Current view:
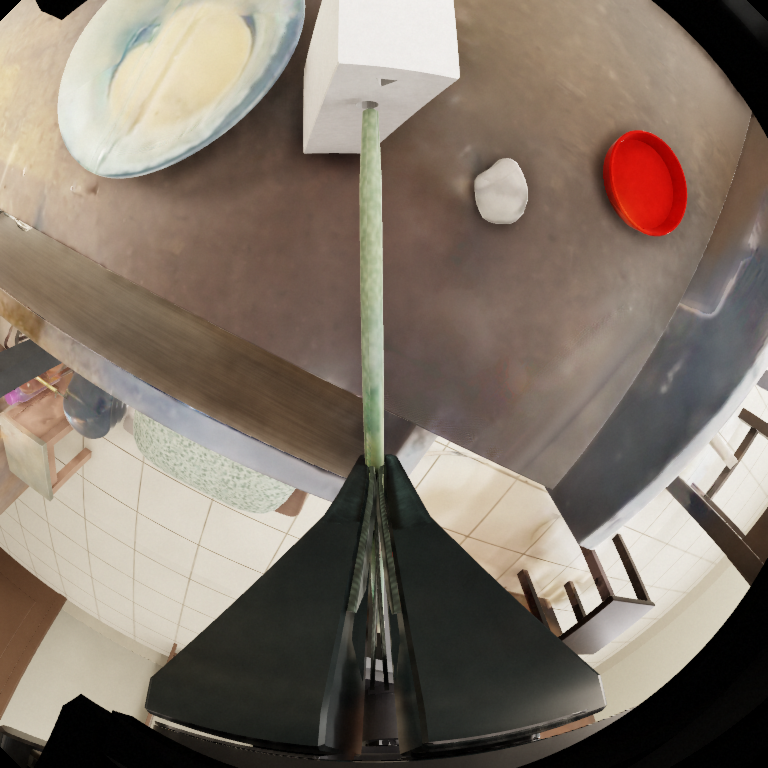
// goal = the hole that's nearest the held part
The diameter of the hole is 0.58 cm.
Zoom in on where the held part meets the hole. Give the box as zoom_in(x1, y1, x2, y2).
zoom_in(280, 30, 450, 200)
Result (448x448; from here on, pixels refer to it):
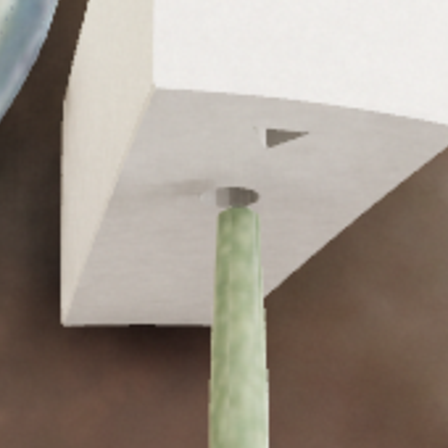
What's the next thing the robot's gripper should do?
Tilt the held part's back end 8° further from the camera, pivoting on its leading end. Shift the held part 1 mm to the left and 5 mm further from the camera. Then slide it straight in.
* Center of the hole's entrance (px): (229, 197)
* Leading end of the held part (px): (238, 208)
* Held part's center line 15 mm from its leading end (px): (238, 347)
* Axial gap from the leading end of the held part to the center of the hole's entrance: 3 mm
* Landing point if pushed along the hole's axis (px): (237, 180)
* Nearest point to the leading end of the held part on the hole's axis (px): (230, 225)
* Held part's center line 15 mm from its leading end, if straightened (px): (240, 353)
